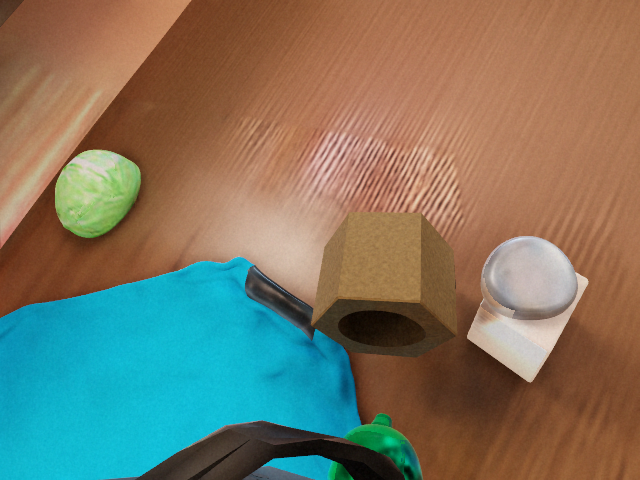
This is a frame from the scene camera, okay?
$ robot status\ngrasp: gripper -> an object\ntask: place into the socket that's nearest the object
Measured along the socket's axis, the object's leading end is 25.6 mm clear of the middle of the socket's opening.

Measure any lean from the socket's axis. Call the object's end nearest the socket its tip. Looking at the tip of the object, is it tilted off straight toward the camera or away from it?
Toward
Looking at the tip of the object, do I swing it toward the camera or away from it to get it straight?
Away
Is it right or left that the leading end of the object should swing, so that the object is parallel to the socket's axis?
Left
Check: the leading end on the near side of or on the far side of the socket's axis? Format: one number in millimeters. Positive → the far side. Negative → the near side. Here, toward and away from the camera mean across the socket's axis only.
+4.3
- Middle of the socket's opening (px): (381, 331)
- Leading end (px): (383, 414)
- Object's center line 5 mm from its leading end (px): (382, 431)
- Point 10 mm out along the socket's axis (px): (379, 359)
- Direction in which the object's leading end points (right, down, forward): [0.19, -0.82, 0.54]
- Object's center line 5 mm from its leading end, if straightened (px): (382, 431)
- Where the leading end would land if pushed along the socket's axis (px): (388, 337)
